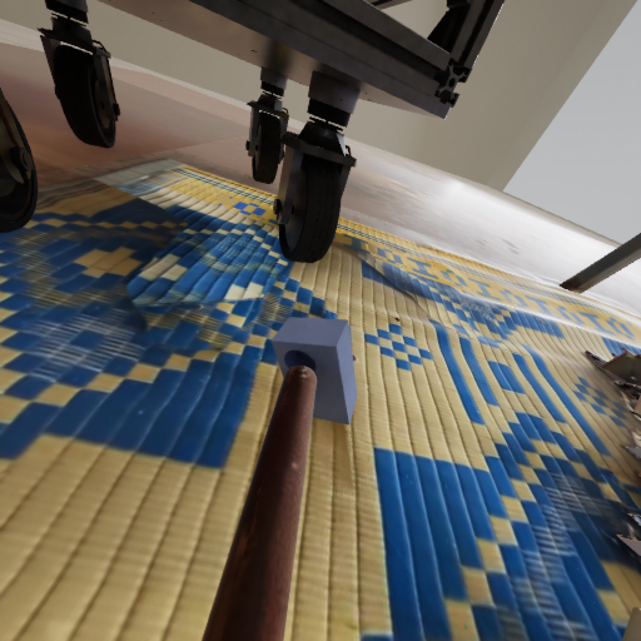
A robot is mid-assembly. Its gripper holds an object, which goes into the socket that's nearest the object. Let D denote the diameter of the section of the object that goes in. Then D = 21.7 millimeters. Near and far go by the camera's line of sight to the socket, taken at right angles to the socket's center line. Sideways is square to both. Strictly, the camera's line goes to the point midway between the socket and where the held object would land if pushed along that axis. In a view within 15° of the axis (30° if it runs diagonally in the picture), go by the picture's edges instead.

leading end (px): [301, 377]
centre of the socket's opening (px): [299, 363]
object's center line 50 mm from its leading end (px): [286, 444]
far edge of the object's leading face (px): [295, 388]
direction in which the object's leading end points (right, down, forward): [0.08, -0.45, 0.89]
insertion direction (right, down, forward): [0.33, -0.55, 0.77]
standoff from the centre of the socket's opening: 12.2 mm
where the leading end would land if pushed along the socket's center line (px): [307, 364]

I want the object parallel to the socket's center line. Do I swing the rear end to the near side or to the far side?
far side

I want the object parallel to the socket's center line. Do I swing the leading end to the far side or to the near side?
near side

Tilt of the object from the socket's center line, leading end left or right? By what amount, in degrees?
left, 10°

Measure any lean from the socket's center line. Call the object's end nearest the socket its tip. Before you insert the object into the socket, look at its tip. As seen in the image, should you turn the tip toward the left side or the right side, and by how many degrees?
The right side, 10 degrees

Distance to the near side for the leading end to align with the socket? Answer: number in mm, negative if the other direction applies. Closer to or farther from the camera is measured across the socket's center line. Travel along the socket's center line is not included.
-3.1
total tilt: 17°
